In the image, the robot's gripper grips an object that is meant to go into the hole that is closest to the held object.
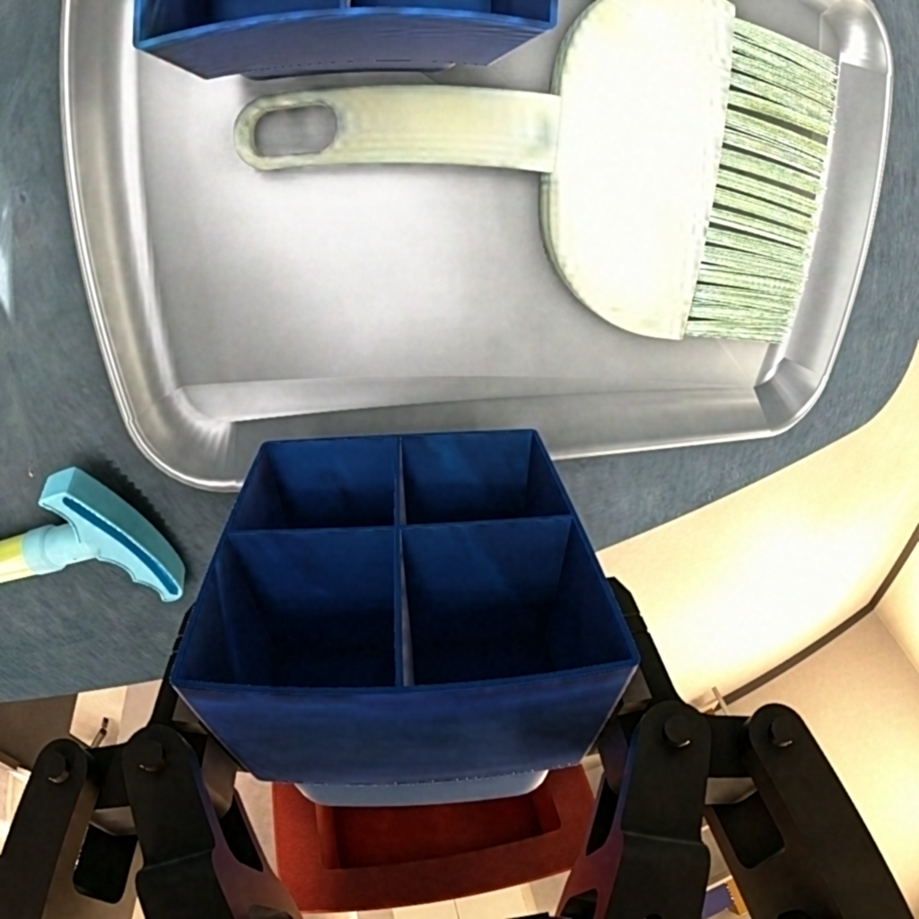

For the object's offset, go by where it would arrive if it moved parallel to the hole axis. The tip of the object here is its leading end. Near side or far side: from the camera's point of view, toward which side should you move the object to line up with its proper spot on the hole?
Near side

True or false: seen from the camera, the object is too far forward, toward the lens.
False

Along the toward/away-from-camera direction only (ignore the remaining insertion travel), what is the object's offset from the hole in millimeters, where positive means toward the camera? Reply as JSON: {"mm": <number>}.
{"mm": -8.6}

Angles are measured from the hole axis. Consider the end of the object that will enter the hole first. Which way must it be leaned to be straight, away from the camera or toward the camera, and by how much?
Away from the camera, 4°

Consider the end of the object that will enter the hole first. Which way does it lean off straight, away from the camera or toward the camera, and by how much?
Toward the camera, 4°

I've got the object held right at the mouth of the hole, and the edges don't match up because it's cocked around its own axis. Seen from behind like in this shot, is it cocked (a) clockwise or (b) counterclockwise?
a

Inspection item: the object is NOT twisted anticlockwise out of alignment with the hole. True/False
True

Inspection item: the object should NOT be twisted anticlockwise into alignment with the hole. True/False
False
